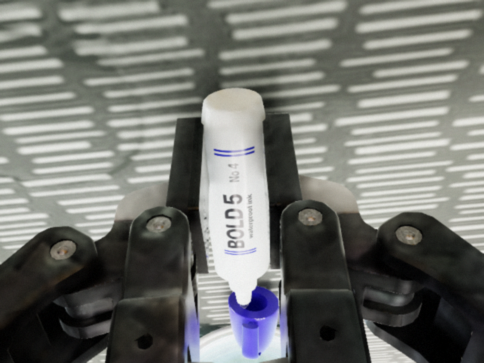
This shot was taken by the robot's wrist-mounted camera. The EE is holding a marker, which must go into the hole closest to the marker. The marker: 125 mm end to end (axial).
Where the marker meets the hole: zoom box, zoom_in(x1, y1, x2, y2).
zoom_in(190, 260, 290, 360)
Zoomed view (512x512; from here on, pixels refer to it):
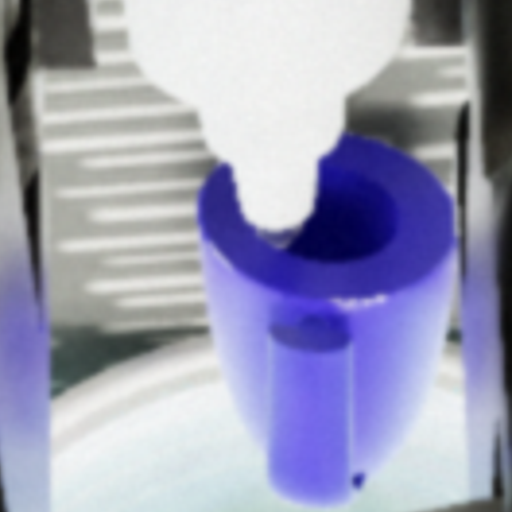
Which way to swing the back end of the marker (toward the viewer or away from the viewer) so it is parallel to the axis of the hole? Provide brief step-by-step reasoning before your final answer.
If it were straight, the marker would be seen about 26° from end-on
It's seen about 24° from end-on
Its back end leans 26 - 24 = 2° toward the viewer, so its leading end points away from the viewer
Final answer: away
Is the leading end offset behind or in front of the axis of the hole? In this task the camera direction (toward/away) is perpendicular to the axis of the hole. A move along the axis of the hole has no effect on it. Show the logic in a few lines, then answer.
Leading end at (279, 243), hole at (327, 215)
Gap along the axis ≈ 0.8 mm
Pushed straight in, it lands at (280, 247)
Its miss has a component of 31.8 px toward the viewer
Scale that way ≈ 10.8 px/mm
Offset = 31.8 / 10.8 = 2.9 mm
Final answer: in front
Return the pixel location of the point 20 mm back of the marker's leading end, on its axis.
(273, 137)
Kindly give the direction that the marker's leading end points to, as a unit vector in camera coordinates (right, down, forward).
[0.03, 0.61, 0.79]
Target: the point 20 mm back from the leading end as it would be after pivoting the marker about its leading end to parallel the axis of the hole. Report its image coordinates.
(276, 131)
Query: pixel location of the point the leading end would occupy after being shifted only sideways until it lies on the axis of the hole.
(327, 211)
